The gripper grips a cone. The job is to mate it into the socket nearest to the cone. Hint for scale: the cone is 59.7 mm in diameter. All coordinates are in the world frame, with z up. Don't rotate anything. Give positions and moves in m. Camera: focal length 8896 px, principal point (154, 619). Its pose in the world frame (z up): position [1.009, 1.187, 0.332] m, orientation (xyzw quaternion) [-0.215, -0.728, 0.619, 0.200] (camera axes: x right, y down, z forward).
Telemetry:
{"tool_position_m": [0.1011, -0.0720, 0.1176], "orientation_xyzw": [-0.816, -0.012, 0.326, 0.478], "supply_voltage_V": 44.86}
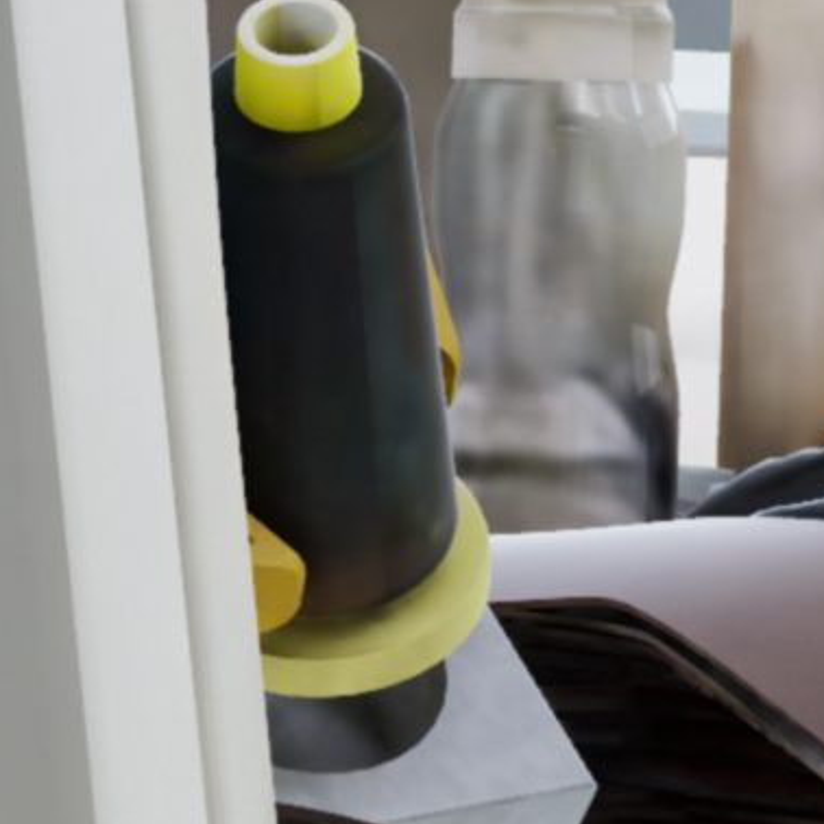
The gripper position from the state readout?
[0.1011, -0.0720, 0.1176]
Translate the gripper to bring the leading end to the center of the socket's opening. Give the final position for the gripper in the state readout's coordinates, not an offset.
[0.1018, -0.0819, 0.1045]
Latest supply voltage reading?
44.86 V
